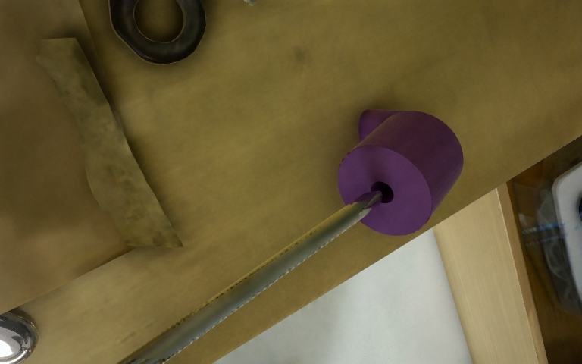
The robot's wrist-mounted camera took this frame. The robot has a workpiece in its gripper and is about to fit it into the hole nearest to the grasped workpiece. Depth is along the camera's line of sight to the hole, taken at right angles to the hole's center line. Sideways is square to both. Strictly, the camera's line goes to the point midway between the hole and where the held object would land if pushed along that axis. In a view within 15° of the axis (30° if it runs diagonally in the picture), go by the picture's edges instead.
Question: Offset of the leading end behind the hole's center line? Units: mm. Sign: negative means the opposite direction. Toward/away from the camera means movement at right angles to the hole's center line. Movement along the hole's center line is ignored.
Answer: 0
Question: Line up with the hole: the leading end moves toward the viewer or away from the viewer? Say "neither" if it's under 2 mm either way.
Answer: neither
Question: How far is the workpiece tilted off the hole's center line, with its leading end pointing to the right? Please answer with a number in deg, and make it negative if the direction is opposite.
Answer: 8.8
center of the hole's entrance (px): (382, 192)
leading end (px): (380, 193)
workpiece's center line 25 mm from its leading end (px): (330, 228)
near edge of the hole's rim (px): (388, 185)
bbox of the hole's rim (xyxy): [370, 181, 393, 203]
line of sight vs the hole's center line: 40.5 degrees
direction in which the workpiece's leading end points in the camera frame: [0.70, -0.40, 0.59]
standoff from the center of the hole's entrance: 2 mm
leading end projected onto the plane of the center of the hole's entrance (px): (382, 191)
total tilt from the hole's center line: 9.7 degrees
